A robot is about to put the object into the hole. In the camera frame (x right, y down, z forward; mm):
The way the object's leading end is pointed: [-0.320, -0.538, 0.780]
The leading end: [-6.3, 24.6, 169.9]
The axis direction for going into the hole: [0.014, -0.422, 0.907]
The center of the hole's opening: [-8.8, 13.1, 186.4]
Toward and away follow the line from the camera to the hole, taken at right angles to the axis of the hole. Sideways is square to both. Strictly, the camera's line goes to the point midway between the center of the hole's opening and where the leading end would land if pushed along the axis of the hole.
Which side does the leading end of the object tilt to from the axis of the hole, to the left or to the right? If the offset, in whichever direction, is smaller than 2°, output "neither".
left

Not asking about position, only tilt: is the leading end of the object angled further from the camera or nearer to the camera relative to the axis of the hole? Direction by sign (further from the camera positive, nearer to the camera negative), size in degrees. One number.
-8

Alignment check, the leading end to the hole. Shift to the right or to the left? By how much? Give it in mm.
left, 3.1 mm

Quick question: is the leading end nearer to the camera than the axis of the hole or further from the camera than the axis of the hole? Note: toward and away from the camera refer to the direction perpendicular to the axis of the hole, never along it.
further
